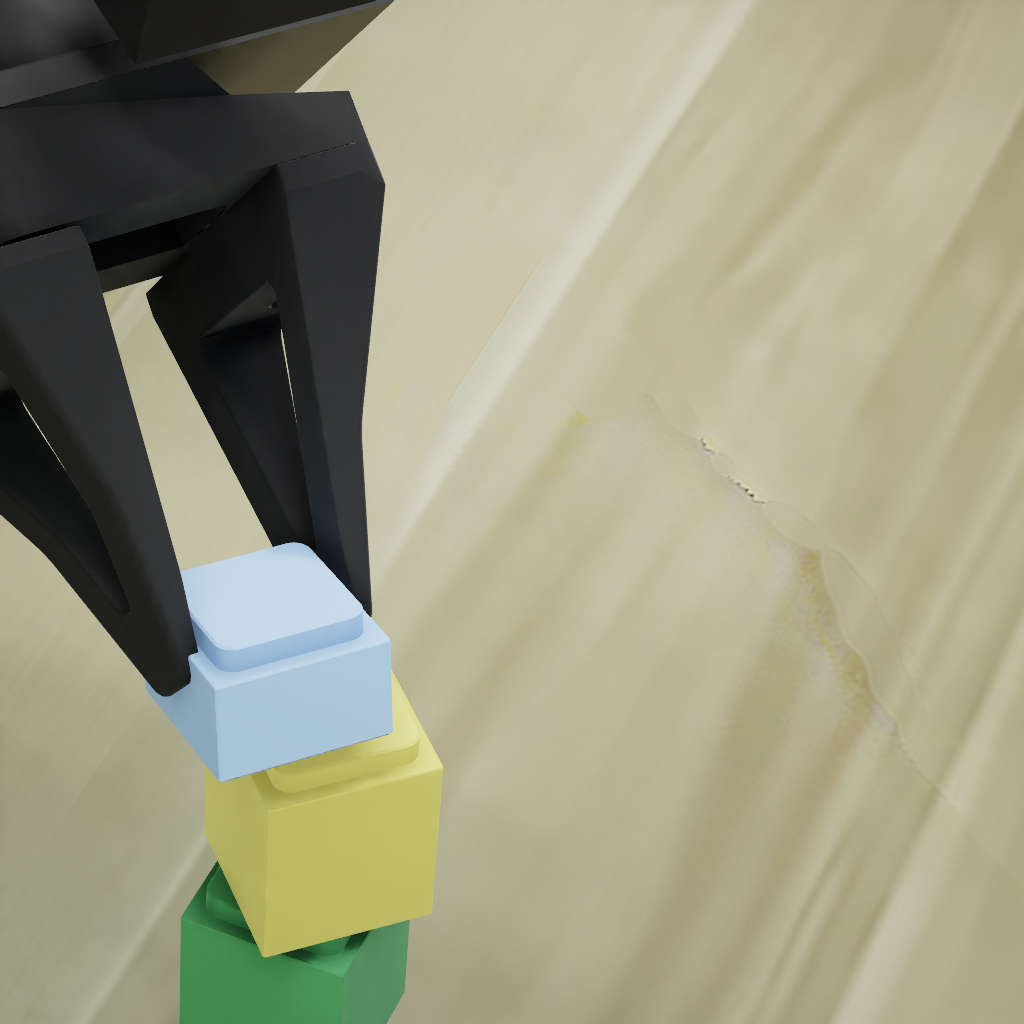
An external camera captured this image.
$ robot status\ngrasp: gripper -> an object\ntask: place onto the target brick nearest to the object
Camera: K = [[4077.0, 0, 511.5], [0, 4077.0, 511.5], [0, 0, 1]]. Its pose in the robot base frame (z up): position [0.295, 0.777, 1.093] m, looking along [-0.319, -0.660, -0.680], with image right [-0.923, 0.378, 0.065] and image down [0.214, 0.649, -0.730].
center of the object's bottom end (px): (268, 713)
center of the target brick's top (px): (325, 706)
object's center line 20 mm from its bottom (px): (263, 613)
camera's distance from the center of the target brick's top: 69.9 cm
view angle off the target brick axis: 44°
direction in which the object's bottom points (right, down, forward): [0.01, 0.86, 0.51]
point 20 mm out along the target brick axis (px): (329, 622)
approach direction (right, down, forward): [-0.07, 0.73, 0.68]
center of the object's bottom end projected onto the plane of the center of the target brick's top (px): (267, 735)
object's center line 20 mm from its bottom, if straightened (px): (271, 629)
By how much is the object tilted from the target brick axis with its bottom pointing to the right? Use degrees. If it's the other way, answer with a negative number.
4
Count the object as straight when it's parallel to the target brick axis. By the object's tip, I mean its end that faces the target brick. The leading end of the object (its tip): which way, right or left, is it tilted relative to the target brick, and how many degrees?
Right, 4°
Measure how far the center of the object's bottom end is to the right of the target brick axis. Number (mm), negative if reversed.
-9.7
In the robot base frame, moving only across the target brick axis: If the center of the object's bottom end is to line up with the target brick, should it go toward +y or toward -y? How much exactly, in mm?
-y, 3.4 mm
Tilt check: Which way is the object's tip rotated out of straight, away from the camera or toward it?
The tip is rotated 12° toward the camera.
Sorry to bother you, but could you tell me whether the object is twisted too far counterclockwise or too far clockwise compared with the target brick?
Counterclockwise
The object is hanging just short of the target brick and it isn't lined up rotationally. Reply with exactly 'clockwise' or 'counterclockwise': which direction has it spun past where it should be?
counterclockwise
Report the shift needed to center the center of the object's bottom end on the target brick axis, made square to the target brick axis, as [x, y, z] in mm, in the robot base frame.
[-11.8, -3.4, 0.0]
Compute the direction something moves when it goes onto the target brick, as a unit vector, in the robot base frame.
[0.00, 0.00, -1.00]
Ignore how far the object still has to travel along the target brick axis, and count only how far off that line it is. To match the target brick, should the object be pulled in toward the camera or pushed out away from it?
Pushed out
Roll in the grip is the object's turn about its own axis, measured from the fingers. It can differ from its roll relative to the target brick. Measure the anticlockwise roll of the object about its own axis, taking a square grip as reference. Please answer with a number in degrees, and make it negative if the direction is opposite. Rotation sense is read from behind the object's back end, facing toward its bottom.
-6
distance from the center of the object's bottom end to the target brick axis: 12.3 mm
